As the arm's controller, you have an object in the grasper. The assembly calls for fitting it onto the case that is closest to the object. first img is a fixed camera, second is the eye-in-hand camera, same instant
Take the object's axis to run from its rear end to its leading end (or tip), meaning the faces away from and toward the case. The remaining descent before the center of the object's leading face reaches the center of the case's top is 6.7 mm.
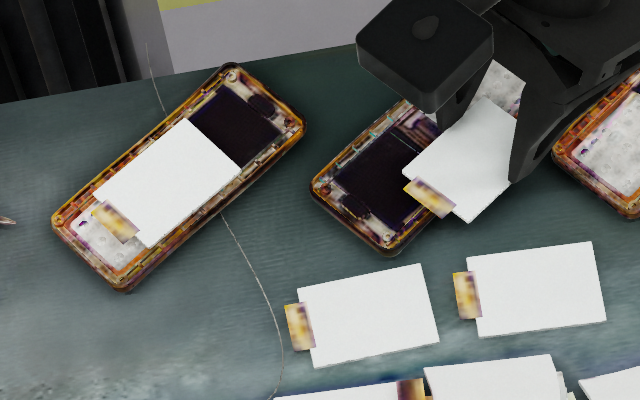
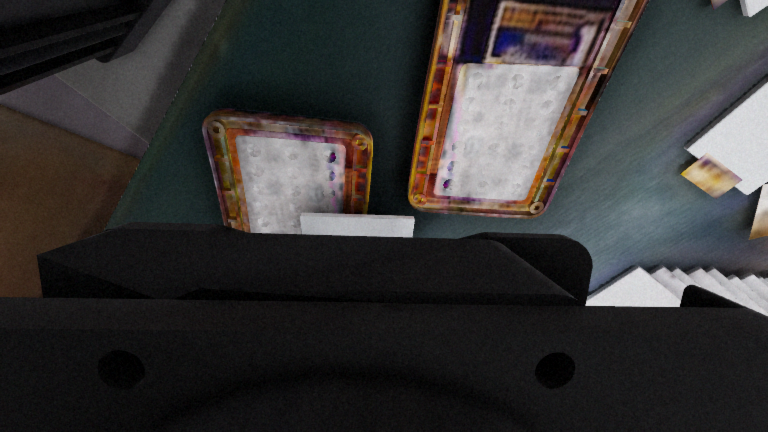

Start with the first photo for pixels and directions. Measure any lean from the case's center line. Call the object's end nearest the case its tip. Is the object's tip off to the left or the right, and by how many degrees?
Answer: The left, 4°
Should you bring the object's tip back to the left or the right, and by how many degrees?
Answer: The right, 4°
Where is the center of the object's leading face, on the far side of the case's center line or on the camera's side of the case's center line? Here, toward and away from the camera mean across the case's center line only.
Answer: Camera's side
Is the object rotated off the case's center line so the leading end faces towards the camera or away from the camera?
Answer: Towards
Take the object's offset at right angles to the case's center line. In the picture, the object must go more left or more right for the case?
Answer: More left
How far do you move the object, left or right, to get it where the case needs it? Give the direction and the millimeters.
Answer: 18 mm left
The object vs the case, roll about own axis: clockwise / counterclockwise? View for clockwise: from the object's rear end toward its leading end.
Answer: Counterclockwise
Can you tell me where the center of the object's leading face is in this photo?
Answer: (476, 160)
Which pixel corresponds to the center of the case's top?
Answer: (436, 137)
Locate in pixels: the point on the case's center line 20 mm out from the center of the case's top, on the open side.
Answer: (434, 114)
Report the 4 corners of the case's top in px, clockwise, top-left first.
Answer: (301, 186), (482, 23), (569, 89), (387, 258)
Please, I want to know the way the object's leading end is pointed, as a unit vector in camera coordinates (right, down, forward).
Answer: [0.01, 0.55, 0.84]
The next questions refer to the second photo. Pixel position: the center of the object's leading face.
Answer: (356, 273)
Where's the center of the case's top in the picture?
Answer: (296, 259)
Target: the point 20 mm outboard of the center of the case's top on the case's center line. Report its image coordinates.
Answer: (287, 297)
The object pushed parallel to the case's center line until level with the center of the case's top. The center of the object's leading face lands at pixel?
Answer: (356, 261)
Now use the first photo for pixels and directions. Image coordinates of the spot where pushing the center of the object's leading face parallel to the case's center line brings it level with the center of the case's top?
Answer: (476, 167)
